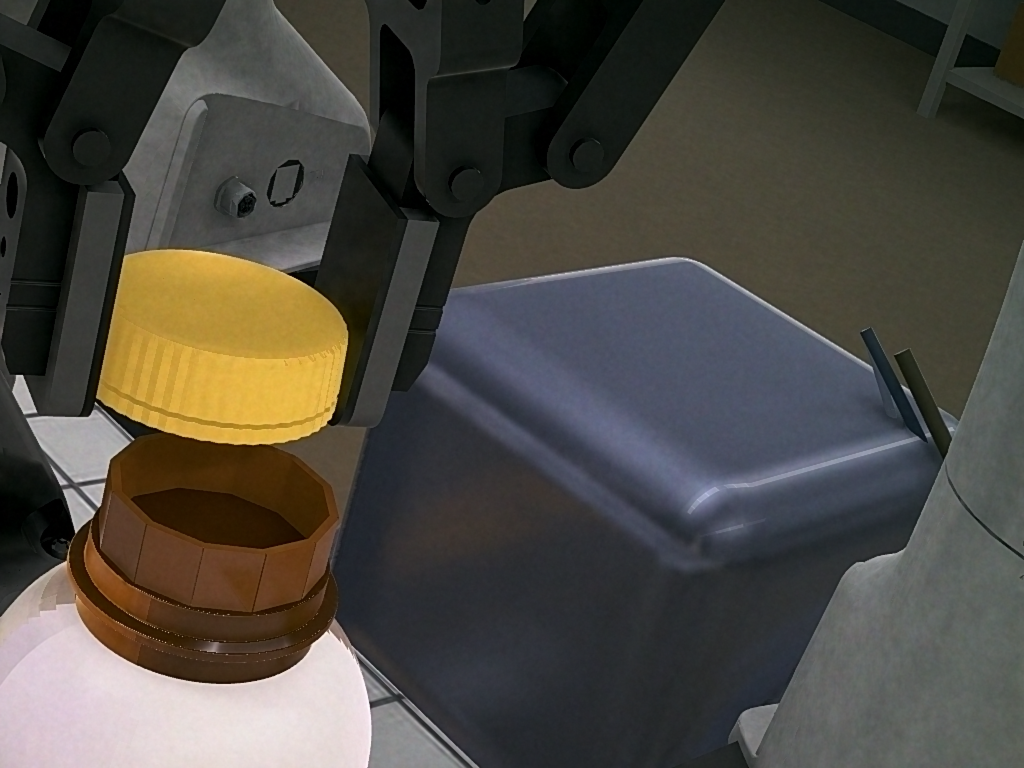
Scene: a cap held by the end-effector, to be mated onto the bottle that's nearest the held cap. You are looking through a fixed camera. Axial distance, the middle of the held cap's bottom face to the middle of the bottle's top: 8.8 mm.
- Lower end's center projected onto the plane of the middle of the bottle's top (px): (193, 432)
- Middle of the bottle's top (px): (225, 488)
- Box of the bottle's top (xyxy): [110, 428, 338, 553]
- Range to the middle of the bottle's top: 29.7 cm

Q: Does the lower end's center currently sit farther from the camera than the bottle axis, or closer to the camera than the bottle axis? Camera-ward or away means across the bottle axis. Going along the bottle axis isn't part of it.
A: Farther

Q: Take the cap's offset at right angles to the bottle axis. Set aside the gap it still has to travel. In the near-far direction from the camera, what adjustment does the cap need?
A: Move it nearer the camera.
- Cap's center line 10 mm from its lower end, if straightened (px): (217, 323)

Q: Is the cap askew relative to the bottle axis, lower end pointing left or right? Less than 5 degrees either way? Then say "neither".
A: neither
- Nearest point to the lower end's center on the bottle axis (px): (237, 436)

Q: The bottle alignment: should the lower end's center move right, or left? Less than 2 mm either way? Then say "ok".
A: Right

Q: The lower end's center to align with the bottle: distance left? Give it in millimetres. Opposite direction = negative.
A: -6.4
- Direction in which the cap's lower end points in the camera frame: [-0.25, 0.89, 0.39]

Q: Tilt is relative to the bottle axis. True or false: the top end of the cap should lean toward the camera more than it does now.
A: True
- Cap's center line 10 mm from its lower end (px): (217, 322)
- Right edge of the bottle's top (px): (339, 512)
